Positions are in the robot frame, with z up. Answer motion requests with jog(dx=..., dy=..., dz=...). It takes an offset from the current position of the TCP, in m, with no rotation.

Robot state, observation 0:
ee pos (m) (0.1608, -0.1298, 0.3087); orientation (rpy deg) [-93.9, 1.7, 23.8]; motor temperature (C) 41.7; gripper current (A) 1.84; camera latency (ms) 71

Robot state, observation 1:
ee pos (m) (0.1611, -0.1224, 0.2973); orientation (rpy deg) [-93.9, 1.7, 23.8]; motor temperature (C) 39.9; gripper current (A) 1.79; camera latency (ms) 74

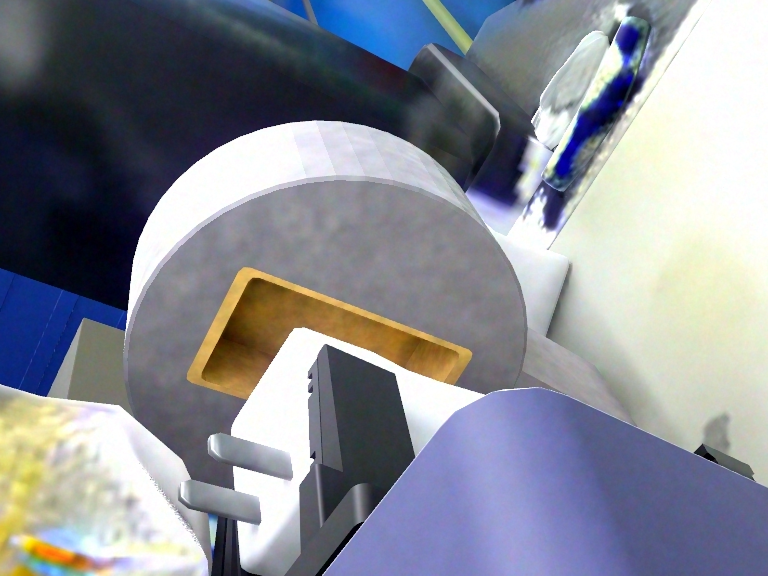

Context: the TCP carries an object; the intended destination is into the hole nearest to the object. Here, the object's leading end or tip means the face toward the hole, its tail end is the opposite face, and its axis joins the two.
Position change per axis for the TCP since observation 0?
(0.0003, 0.0074, -0.0114)
